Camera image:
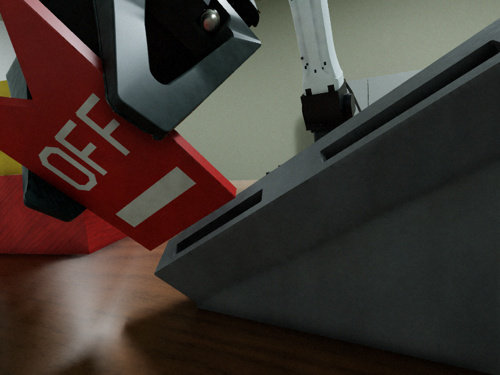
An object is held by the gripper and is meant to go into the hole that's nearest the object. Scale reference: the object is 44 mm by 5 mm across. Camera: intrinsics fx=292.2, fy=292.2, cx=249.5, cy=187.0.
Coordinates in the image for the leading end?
[190, 222]

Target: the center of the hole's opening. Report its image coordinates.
[213, 225]

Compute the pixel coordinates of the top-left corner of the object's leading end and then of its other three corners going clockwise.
[154, 241], [237, 188], [236, 197], [150, 251]

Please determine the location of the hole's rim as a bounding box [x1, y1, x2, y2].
[171, 188, 262, 257]

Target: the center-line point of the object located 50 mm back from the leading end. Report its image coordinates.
[62, 120]

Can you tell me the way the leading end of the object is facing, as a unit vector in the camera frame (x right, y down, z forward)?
[0.64, 0.63, 0.45]

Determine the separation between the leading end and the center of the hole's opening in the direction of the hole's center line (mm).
6.4 mm

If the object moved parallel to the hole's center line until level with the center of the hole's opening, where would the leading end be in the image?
[203, 232]

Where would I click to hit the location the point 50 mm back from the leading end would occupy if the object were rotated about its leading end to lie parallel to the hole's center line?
[64, 121]

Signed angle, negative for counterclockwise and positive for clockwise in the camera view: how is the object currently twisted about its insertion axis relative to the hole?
-2°

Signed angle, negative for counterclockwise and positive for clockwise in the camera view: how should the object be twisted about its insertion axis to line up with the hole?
2°

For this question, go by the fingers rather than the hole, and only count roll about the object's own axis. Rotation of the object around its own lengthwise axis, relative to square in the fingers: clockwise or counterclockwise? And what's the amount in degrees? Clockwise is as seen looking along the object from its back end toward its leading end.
Counterclockwise, 1°

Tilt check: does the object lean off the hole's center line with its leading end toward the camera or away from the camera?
Away

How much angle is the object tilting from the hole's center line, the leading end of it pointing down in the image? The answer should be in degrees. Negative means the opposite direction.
0

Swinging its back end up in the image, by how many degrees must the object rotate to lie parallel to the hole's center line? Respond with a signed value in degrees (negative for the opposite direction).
0
